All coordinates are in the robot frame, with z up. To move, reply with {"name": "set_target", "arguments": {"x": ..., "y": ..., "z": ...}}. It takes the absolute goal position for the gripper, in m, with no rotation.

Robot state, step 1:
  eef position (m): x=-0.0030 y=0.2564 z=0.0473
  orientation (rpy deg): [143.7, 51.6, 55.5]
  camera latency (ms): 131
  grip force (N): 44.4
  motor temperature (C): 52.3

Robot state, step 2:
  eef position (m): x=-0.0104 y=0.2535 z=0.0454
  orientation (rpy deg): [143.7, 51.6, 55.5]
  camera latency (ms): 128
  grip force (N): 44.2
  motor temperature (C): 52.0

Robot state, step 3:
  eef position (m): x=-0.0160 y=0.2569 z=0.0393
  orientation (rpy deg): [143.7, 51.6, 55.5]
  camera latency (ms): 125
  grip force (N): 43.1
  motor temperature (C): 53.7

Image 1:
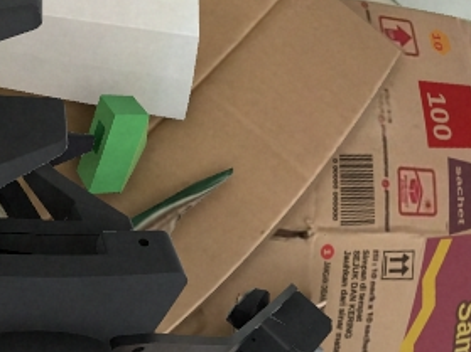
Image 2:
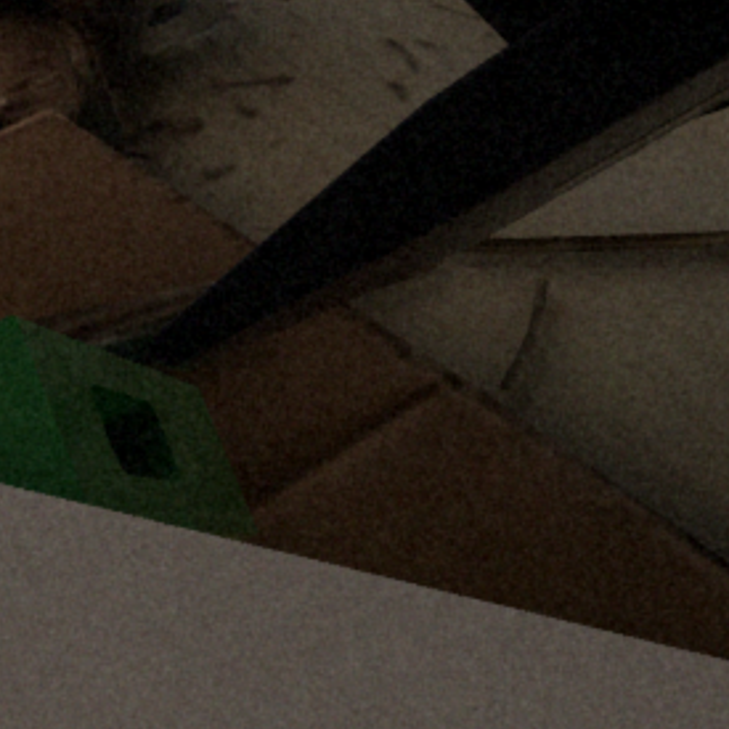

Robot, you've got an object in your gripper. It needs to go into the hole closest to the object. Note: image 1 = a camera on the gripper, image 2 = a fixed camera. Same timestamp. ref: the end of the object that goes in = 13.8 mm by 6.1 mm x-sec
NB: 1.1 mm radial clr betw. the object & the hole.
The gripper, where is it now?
x=-0.0160 y=0.2569 z=0.0393

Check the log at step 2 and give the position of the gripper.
x=-0.0104 y=0.2535 z=0.0454
